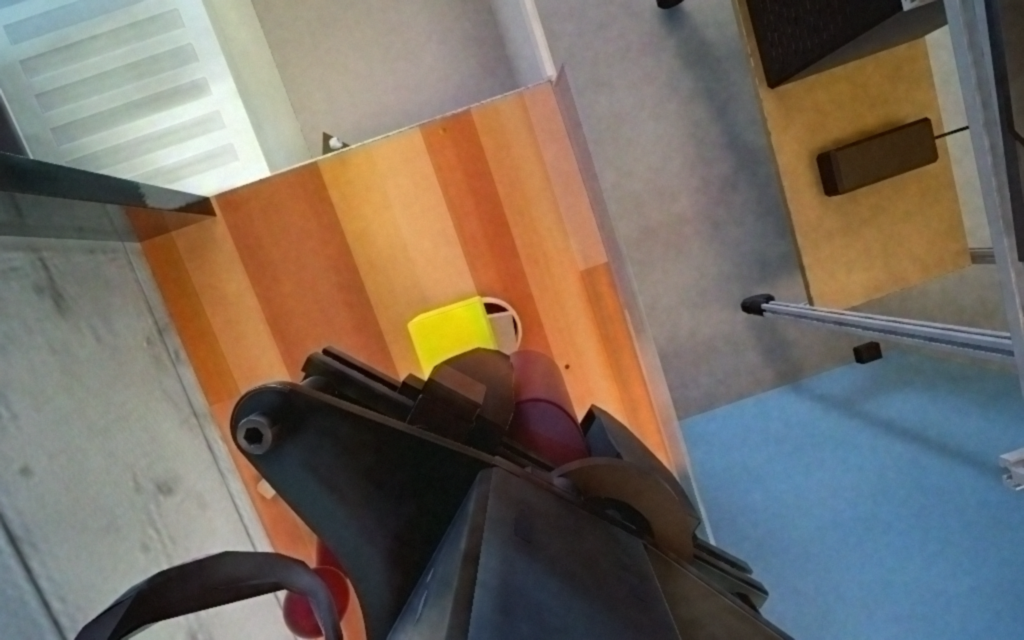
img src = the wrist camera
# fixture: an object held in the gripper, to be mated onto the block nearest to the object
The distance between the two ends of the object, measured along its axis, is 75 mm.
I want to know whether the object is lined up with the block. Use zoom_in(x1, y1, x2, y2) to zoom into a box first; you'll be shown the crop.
zoom_in(380, 160, 780, 560)
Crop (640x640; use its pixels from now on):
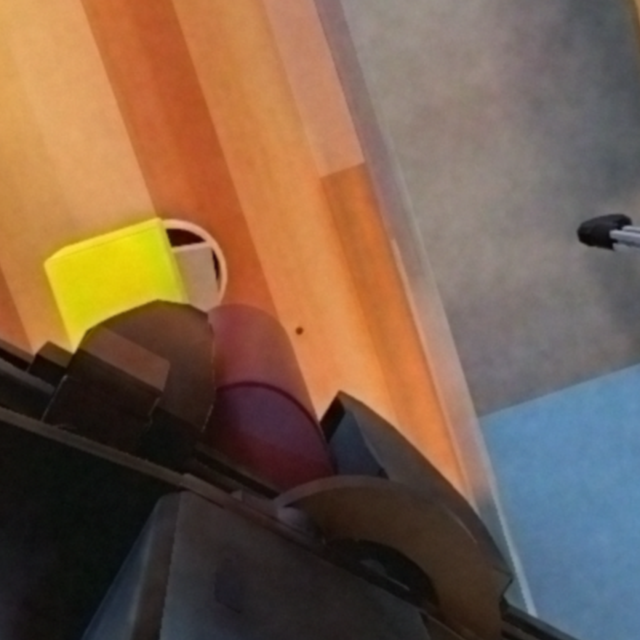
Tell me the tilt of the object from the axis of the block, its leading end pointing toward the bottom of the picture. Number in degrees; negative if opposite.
-1
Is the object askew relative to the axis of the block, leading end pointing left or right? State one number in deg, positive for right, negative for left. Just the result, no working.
4
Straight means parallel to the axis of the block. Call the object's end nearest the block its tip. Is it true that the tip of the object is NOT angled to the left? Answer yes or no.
yes
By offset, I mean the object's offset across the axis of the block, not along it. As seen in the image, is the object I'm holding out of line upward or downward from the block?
upward
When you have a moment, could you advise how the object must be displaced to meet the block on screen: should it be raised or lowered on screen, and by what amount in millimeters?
Lowered, 1.5 mm
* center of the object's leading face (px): (235, 358)
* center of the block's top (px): (140, 362)
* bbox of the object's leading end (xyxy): [178, 301, 293, 413]
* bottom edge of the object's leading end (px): (235, 413)
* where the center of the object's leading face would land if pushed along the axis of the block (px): (234, 355)
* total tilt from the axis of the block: 4°
